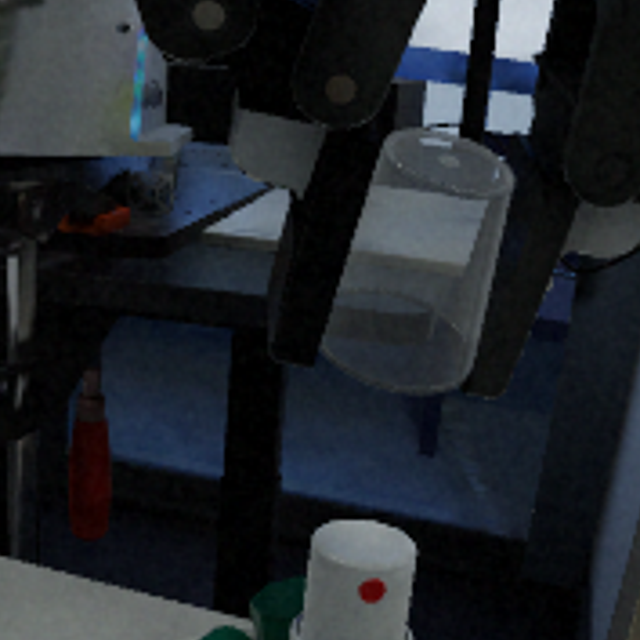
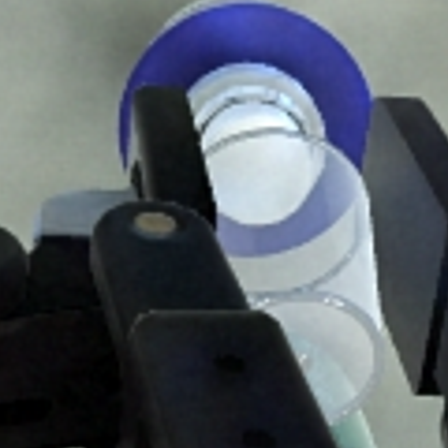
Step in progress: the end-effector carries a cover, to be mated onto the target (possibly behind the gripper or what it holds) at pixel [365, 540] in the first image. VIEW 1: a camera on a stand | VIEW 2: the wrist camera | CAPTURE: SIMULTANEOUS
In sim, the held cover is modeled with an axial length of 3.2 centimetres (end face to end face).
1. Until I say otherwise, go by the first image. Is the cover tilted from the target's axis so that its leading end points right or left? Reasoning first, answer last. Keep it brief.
Leading end at [392, 340]
30 mm back along its center line: [447, 168]
If it were straight, that would be at [416, 145]
The difference has a component of 32.3 px right
At about 7.07 px/mm, that's 32.3 / 7.07 = 4.6 mm
Its tail end leans asin(4.6 / 30) = 9° that way, so its leading end points left
So: Left

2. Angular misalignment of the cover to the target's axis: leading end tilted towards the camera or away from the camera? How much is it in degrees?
Away, 19 degrees
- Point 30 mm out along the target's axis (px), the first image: [388, 366]
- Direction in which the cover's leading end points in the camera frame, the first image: [-0.20, 0.69, 0.70]
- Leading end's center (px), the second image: [268, 214]
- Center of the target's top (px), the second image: [257, 170]
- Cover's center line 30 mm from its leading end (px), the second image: [297, 356]
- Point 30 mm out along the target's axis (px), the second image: [266, 204]
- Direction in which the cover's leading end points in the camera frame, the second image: [0.04, -0.42, 0.91]
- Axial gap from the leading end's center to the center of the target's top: 34.4 mm
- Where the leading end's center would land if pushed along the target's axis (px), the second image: [256, 173]
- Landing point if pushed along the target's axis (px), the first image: [365, 542]

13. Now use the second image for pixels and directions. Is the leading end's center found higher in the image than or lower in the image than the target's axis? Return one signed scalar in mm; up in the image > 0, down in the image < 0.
-0.5
